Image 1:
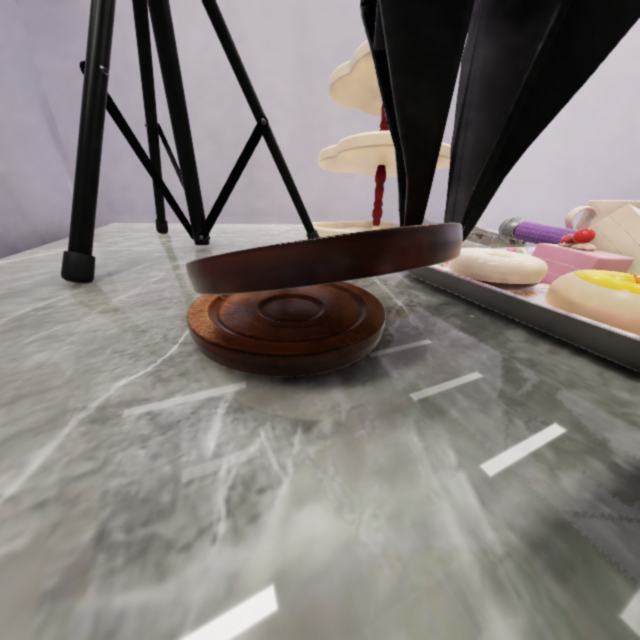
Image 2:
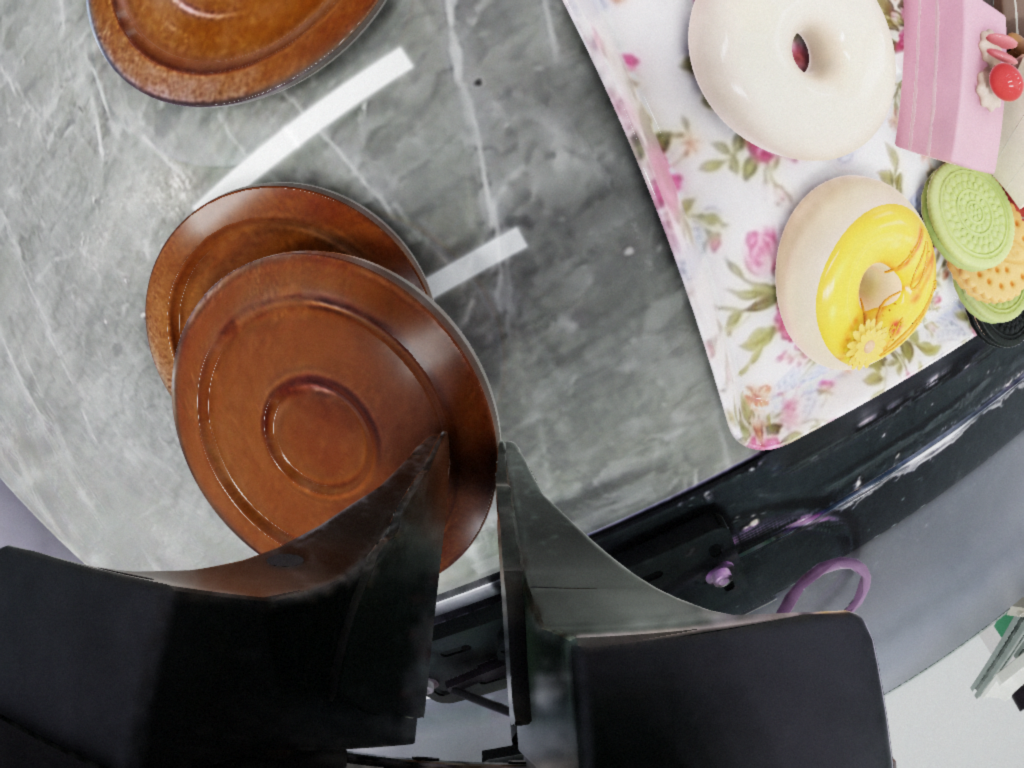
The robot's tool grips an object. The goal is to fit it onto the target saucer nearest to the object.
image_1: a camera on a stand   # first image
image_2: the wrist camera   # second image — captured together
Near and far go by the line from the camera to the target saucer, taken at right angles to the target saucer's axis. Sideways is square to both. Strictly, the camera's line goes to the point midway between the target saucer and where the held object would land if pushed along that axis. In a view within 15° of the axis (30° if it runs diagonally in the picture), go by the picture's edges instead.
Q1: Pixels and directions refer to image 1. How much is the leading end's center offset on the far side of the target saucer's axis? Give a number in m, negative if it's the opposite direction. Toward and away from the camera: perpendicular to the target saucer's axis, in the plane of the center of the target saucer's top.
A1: -0.0209
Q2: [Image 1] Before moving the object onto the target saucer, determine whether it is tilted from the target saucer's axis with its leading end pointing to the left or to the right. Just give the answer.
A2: right
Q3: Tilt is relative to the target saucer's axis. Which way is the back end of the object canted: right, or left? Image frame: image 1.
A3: It's canted left.
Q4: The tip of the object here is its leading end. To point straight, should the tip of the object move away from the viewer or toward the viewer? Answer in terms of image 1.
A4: away
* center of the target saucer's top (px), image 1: x=291, y=300
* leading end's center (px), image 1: x=323, y=271
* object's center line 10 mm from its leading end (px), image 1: x=320, y=249
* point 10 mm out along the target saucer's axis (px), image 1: x=290, y=285
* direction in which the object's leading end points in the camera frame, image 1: [0.14, 0.96, 0.26]
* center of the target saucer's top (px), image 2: x=279, y=347
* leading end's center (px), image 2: x=326, y=430
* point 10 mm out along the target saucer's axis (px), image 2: x=270, y=361
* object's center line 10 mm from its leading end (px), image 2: x=312, y=444
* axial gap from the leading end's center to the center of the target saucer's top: 0.0245 m
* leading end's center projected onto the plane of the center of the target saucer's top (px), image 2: x=341, y=391
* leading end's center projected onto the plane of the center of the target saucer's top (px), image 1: x=321, y=317
